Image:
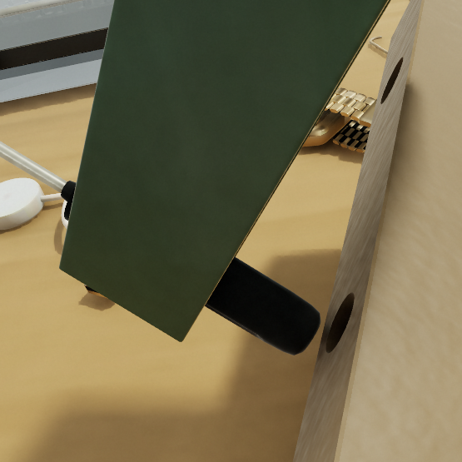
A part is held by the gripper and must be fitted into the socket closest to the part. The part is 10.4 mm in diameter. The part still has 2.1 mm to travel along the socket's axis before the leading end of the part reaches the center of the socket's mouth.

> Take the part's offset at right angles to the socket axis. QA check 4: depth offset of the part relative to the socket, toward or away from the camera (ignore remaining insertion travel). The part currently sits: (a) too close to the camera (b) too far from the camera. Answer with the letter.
b

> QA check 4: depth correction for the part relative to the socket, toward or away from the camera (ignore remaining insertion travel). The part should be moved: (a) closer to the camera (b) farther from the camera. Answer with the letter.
a

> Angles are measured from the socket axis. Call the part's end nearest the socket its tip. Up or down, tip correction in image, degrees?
Up 9°

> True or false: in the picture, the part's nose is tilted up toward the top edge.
False

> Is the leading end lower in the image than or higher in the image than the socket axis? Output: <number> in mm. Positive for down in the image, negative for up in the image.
4.1

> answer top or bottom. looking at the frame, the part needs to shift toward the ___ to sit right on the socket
top

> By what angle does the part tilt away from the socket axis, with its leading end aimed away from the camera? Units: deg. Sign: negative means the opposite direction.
-2

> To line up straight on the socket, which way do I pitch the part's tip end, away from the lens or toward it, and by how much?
Away from the lens, 2°
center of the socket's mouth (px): [339, 322]
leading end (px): [310, 336]
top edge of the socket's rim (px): [352, 292]
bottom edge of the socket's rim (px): [327, 353]
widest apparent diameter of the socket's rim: 66 px
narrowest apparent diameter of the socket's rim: 14 px
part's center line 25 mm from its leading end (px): [192, 264]
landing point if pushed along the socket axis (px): [321, 340]
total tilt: 10 degrees
